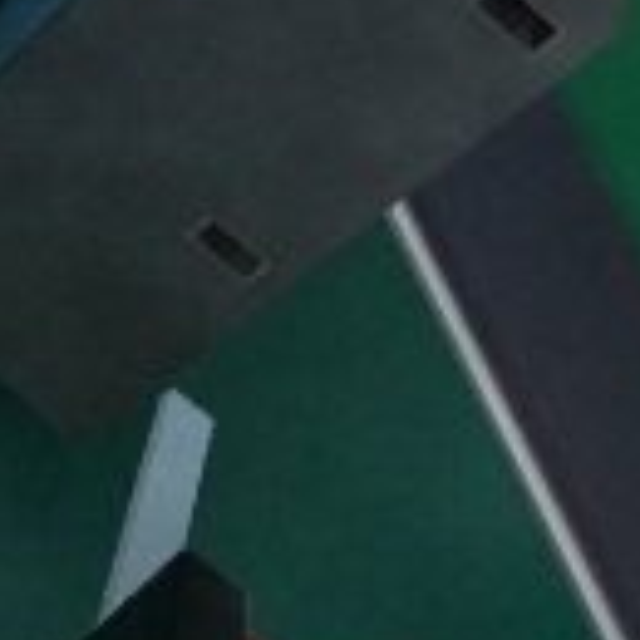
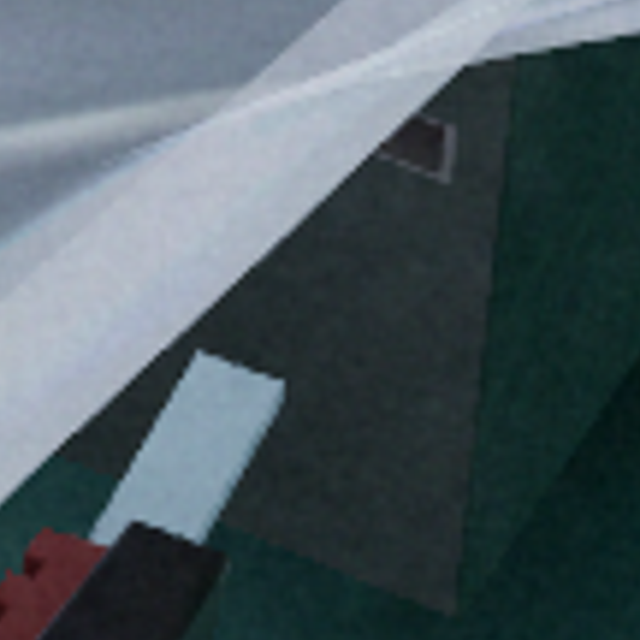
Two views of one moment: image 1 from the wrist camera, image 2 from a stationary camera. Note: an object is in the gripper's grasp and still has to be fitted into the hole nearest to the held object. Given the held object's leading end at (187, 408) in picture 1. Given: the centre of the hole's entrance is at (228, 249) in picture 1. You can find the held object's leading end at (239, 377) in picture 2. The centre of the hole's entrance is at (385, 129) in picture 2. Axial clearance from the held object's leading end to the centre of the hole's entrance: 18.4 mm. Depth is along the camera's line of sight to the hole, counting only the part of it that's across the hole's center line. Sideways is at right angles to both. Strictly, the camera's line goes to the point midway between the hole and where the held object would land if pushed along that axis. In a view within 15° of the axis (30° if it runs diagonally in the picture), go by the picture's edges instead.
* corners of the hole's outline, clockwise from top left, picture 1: (192, 236), (214, 218), (264, 263), (242, 280)
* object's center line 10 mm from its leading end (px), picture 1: (159, 514)
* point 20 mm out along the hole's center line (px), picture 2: (193, 396)
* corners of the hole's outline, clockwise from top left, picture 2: (330, 83), (445, 128), (440, 176), (325, 130)
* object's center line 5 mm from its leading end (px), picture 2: (199, 447)
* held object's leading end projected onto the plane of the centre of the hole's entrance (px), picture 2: (415, 132)
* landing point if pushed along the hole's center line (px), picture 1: (245, 257)

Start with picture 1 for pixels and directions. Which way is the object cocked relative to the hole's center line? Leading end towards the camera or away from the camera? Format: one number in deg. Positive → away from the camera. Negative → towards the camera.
-1

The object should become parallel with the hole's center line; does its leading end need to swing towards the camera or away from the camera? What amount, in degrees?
away, 1°

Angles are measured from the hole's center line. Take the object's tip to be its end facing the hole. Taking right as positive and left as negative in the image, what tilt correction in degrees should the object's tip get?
5°

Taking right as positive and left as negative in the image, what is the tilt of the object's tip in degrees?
-5°

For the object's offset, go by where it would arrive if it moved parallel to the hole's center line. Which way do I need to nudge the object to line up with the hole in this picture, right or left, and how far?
Left, 2 mm

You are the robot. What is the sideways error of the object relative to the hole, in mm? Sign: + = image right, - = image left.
+2 mm
